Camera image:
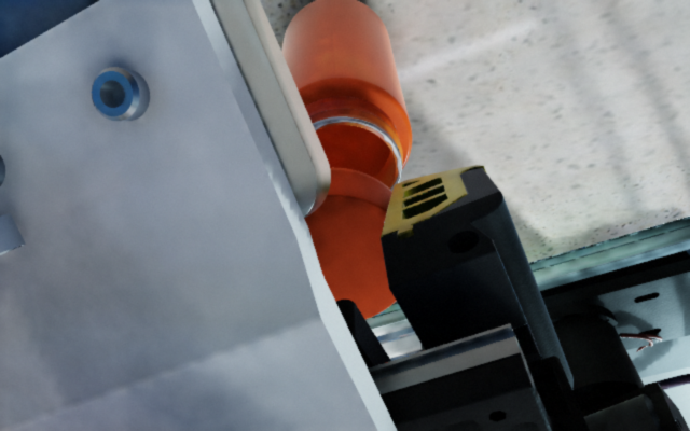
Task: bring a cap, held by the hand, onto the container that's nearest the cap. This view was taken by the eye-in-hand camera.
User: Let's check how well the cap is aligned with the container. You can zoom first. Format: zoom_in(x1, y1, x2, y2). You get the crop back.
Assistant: zoom_in(200, 60, 460, 320)
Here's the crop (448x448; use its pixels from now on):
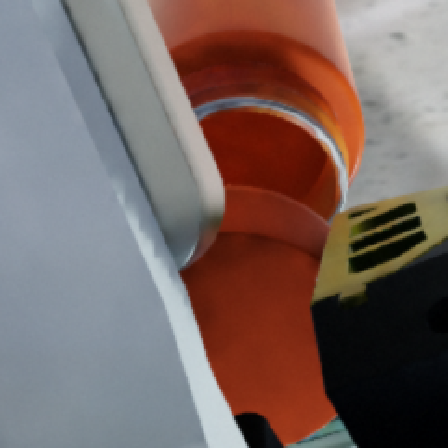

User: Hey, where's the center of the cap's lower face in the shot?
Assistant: [231, 297]

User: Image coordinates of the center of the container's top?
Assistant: [244, 193]

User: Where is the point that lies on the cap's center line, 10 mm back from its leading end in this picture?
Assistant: [230, 327]

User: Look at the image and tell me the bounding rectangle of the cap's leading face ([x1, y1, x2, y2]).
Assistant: [105, 184, 357, 396]

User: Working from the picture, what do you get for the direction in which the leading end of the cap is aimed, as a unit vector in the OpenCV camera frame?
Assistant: [0.00, -0.52, 0.85]

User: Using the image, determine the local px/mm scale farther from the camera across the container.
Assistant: 4.2

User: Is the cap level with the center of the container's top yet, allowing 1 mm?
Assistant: no

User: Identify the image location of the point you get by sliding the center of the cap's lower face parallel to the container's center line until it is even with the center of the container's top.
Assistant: [230, 257]

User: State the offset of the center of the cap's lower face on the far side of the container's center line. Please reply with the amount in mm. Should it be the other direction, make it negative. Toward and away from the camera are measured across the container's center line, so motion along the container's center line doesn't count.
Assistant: 16.1

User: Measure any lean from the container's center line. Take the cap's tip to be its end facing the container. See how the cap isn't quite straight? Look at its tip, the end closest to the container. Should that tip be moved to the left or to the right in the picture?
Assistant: Left

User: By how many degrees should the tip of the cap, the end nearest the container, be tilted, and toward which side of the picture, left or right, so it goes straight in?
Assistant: 2° to the left

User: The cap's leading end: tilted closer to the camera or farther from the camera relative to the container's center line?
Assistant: farther

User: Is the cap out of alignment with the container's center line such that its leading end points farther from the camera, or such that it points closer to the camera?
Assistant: farther
